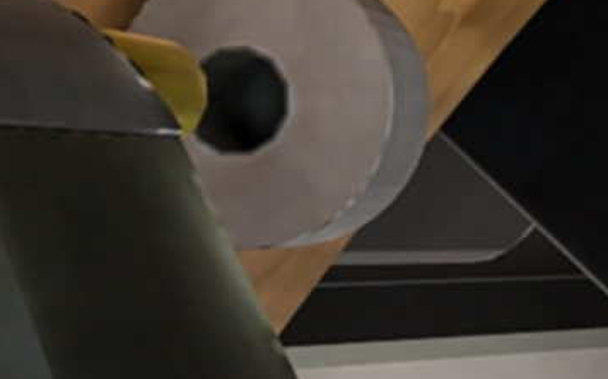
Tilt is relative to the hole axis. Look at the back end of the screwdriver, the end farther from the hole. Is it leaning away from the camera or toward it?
Away
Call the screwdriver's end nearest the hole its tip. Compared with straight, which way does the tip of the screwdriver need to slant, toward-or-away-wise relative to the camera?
Away from the camera
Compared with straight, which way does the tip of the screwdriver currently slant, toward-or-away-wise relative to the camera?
Toward the camera
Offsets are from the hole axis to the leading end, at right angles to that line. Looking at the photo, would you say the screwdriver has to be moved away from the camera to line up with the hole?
Yes
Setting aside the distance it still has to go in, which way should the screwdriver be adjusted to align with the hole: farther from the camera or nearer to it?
Farther
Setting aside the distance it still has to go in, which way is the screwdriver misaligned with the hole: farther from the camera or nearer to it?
Nearer
